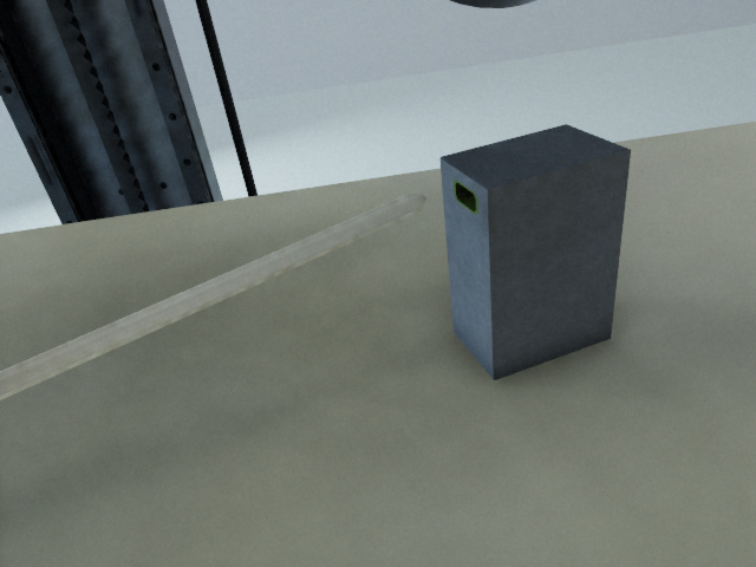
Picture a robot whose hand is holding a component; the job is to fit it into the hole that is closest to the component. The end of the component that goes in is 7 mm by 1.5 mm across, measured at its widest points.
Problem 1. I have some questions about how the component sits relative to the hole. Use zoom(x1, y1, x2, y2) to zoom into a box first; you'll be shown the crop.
zoom(280, 60, 530, 310)
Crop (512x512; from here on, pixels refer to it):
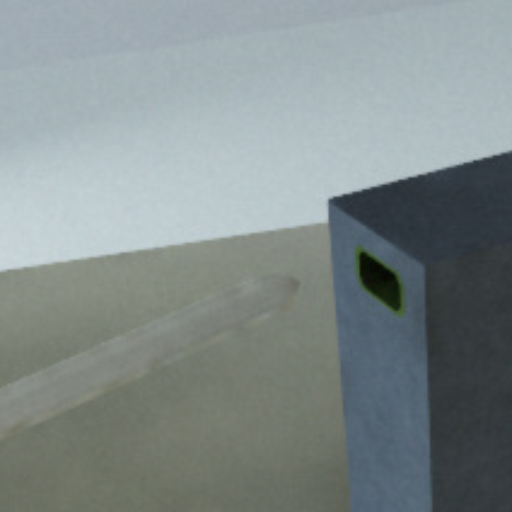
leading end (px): (294, 283)
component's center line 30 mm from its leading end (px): (47, 393)
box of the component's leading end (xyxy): [280, 269, 308, 297]
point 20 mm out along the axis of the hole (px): (215, 326)
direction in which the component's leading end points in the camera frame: [0.86, -0.41, 0.29]
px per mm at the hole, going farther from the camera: 3.5
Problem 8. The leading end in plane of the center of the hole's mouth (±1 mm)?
no
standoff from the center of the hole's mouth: 11 mm
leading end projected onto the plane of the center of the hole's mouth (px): (382, 258)
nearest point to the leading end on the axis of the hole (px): (292, 305)
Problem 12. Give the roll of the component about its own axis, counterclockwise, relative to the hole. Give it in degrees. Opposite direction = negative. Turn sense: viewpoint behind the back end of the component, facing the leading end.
-6
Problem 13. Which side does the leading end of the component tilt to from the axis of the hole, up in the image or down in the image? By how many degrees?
up, 8°
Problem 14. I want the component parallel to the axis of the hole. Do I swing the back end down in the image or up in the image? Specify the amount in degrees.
up, 8°
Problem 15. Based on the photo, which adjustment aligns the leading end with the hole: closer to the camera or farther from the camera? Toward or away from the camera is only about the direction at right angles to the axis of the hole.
farther
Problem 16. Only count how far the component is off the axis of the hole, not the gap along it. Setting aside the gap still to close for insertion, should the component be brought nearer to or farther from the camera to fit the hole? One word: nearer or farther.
farther
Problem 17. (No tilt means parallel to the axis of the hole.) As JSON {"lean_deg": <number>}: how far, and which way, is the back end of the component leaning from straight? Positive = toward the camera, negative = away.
{"lean_deg": 5}
